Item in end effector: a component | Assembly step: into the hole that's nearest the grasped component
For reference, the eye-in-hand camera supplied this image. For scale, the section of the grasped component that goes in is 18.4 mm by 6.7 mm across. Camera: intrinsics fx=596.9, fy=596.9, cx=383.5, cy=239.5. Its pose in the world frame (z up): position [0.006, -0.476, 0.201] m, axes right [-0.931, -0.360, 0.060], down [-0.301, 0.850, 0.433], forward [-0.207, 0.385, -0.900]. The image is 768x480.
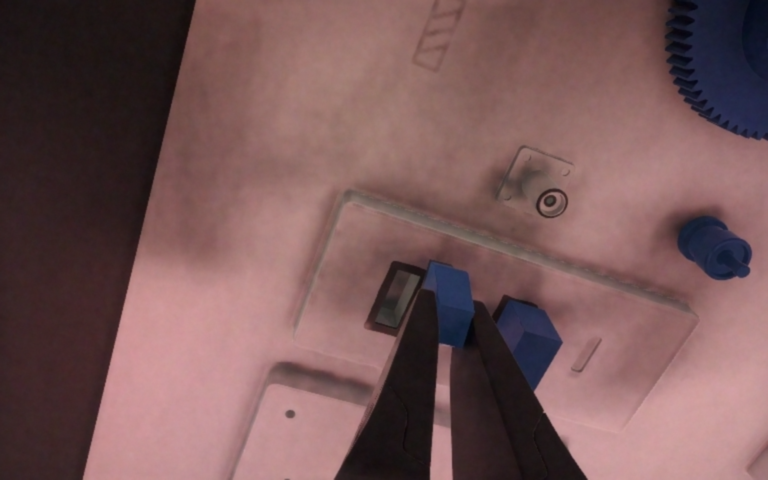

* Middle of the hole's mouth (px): [397, 300]
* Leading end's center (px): [431, 292]
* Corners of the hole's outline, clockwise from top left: [397, 269], [421, 276], [397, 329], [373, 323]
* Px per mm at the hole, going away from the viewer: 2.9
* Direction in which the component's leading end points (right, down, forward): [-0.11, -0.24, 0.96]
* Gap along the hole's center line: 4.3 mm
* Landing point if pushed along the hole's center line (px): [429, 284]
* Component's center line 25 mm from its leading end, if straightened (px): [444, 343]
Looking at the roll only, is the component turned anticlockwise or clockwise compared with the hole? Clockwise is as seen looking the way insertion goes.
Anticlockwise
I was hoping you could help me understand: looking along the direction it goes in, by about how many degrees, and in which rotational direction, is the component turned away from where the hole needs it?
5° counterclockwise
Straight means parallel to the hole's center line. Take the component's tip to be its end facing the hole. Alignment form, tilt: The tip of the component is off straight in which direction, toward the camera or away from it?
The tip is off straight by 11° away from the camera.
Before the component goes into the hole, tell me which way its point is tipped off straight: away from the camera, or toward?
Away
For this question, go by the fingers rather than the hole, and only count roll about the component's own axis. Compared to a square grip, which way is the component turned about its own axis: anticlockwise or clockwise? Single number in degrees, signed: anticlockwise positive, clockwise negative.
-1
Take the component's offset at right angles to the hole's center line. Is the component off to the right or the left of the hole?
It's off to the right.
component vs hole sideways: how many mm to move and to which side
10.2 mm, left
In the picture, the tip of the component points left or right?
left
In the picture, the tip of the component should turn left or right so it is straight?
right
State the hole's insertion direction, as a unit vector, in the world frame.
[0.00, 0.00, -1.00]
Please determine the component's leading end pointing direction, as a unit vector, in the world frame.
[-0.02, 0.20, -0.98]
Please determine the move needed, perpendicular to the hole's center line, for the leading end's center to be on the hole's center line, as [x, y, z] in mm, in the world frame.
[6.9, 8.1, 0.0]
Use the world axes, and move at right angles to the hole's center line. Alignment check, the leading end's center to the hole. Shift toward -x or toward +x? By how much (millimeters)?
+x, 6.9 mm
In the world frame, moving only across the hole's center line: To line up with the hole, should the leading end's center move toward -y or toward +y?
+y
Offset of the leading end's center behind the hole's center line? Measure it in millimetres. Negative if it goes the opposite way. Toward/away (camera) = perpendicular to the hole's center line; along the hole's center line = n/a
-3.1
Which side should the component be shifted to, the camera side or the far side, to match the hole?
The far side, 3.1 mm.
